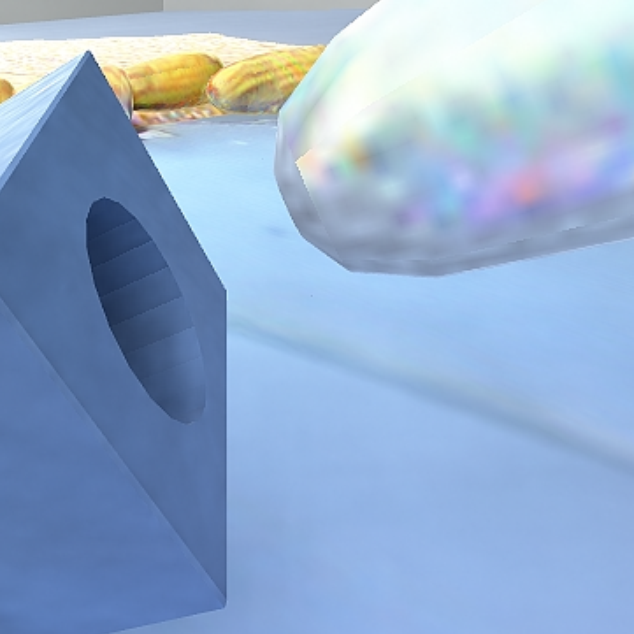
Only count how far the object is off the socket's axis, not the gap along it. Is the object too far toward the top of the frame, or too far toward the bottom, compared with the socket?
Too far toward the top
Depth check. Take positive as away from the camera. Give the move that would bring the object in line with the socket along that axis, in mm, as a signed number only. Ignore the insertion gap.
+1.8
